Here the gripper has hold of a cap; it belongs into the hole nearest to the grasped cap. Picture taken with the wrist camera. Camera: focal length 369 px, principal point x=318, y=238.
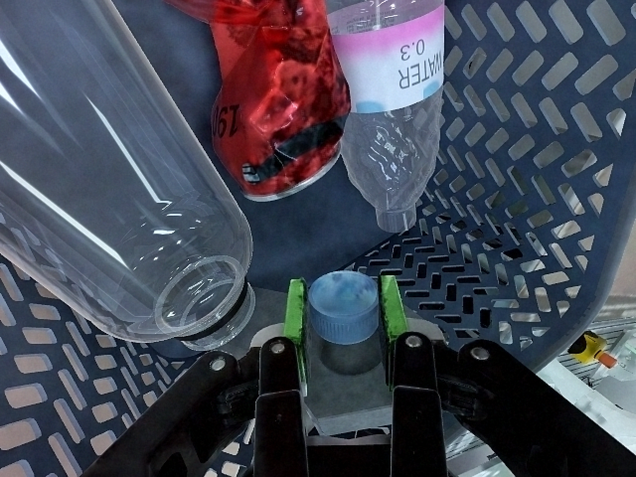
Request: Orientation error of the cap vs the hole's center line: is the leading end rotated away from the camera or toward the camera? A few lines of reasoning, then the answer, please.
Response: Leading end at x=345, y=320
10 mm back along its center line: x=344, y=303
If it were straight, that would be at x=341, y=305
The difference has a component of 1.4 px away from the camera
At about 1.77 px/mm, that's 1.4 / 1.77 = 0.8 mm
Its rear end leans asin(0.8 / 10) = 5° that way, so its leading end points toward the camera
Answer: toward
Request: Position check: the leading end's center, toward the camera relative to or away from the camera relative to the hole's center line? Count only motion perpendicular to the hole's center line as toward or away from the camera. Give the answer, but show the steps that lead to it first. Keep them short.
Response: Leading end at x=345, y=320, hole at x=351, y=342
Gap along the axis ≈ 19.8 mm
Pushed straight in, it lands at x=352, y=346
Its miss has a component of 4.3 px toward the camera
Scale that way ≈ 1.76 px/mm
Offset = 4.3 / 1.76 = 2.4 mm
Answer: toward
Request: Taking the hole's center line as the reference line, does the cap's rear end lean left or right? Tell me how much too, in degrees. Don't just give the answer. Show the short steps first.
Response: Leading end at x=345, y=320
10 mm back along its center line: x=344, y=303
If it were straight, that would be at x=341, y=305
The difference has a component of 3.9 px right
At about 2.33 px/mm, that's 3.9 / 2.33 = 1.7 mm
Its rear end leans asin(1.7 / 10) = 10° that way, so its leading end points left
Answer: right, 10 degrees
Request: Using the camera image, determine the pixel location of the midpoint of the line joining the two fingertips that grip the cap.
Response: x=344, y=296
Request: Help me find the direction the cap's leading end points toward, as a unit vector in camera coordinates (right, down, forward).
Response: [0.07, 0.84, 0.54]
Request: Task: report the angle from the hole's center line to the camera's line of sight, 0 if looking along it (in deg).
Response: 36 degrees
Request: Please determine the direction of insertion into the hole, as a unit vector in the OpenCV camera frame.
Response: [0.22, 0.76, 0.61]
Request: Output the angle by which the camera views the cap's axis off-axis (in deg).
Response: 45 degrees
